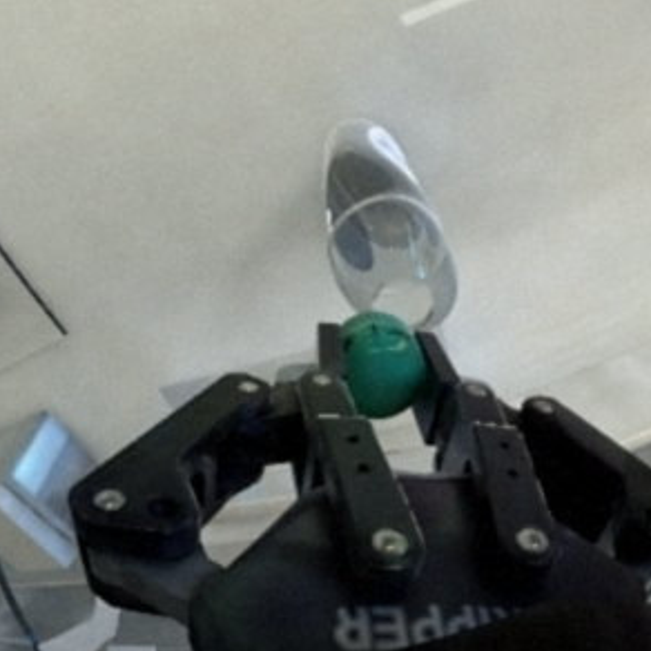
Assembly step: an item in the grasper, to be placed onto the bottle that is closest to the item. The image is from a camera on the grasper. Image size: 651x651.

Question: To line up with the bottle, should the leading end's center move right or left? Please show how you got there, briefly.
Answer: Leading end at (372,352), bottle at (402,302)
Gap along the axis ≈ 29.1 mm
Pushed straight on, it lands at (368,307)
Its miss has a component of 34.4 px left
Scale that way ≈ 2.58 px/mm
Offset = 34.4 / 2.58 = 13.3 mm
Answer: Right
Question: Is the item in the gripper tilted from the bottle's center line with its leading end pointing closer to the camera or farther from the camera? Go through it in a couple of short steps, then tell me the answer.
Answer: If it were straight, the item would be seen about 36° from end-on
It's seen about 25° from end-on
Its rear end leans 36 - 25 = 11° closer to the camera, so its leading end points farther from the camera
Answer: Farther
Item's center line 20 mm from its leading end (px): (381,379)
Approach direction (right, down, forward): [0.12, -0.56, 0.82]
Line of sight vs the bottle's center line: 31°
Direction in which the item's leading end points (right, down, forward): [0.06, -0.37, 0.93]
